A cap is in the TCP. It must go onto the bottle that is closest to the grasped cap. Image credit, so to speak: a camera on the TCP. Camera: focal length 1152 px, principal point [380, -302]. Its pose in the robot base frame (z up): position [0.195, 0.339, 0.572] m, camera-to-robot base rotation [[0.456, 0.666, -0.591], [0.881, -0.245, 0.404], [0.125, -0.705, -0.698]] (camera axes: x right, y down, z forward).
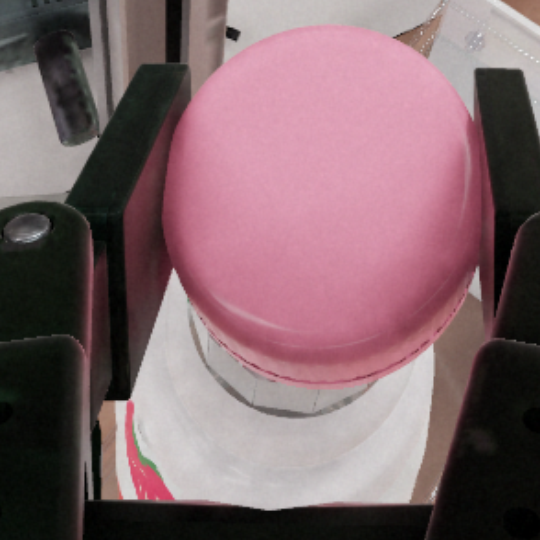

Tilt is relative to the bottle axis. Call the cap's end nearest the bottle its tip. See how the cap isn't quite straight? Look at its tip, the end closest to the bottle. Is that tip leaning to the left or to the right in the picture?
Right
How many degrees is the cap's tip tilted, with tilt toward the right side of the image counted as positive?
7°
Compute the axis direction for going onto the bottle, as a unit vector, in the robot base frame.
[0.00, 0.00, -1.00]
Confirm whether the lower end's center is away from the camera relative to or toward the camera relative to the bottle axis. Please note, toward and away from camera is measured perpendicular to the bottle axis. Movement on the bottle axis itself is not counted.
Toward
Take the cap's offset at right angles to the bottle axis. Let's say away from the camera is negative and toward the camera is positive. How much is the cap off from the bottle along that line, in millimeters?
+4.0 mm
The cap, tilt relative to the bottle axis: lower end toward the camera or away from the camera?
Away
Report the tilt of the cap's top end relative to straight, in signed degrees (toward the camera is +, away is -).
+7°
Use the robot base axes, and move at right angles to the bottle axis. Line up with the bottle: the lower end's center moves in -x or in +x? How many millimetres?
-x, 4.2 mm
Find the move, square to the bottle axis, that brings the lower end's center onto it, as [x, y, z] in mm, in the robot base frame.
[-4.2, 1.1, 0.0]
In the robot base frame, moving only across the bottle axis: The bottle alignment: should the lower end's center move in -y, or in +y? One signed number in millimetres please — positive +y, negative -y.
1.1
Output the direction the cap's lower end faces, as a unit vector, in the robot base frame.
[-0.02, 0.16, -0.99]
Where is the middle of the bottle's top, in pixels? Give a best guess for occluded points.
[305, 260]
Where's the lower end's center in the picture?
[329, 213]
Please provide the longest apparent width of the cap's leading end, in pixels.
326 px
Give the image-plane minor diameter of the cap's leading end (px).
304 px
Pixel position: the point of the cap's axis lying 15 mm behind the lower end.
[323, 176]
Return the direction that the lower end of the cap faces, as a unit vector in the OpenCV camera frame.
[0.01, 0.64, 0.77]
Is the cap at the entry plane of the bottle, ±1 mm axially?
No
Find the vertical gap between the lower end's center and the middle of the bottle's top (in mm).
29.2 mm
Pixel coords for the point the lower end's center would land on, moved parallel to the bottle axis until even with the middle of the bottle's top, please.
[311, 290]
